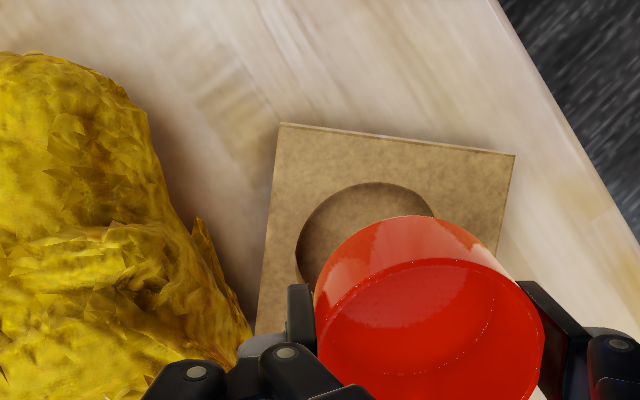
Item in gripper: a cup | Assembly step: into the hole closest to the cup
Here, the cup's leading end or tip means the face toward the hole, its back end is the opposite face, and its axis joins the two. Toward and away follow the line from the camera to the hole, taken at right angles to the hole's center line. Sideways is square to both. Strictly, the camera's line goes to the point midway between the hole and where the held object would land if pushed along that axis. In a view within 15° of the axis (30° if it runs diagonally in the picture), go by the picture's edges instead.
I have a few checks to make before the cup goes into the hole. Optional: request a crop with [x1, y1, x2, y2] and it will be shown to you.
[200, 90, 510, 400]
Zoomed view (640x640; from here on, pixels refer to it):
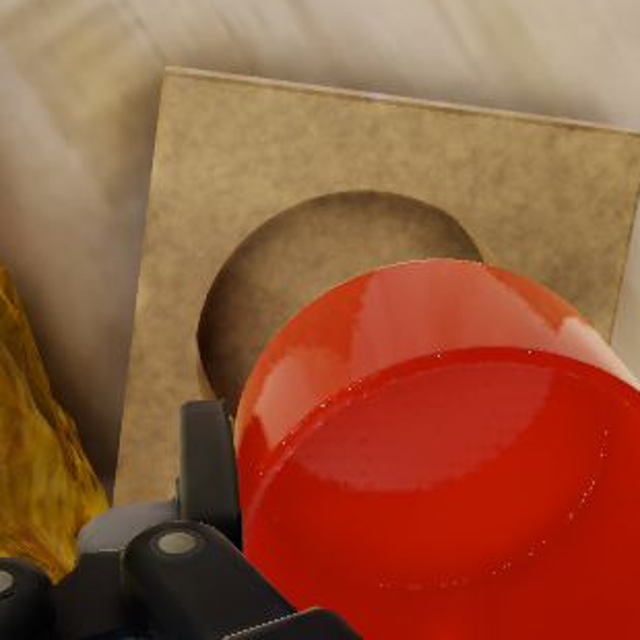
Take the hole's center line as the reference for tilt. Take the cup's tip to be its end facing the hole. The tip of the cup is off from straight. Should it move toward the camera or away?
away
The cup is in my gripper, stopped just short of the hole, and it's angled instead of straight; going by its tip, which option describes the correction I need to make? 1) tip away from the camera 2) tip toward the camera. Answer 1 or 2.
1
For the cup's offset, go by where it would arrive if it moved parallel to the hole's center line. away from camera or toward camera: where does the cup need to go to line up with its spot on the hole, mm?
toward camera, 4 mm
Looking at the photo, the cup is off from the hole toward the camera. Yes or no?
No
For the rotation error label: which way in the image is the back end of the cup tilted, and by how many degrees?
Left, 5°
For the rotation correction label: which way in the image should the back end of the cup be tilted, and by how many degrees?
Right, 5°
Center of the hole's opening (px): [360, 352]
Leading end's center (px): [426, 432]
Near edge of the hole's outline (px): [286, 208]
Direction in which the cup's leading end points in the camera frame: [-0.03, -0.35, 0.94]
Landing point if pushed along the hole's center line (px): [387, 362]
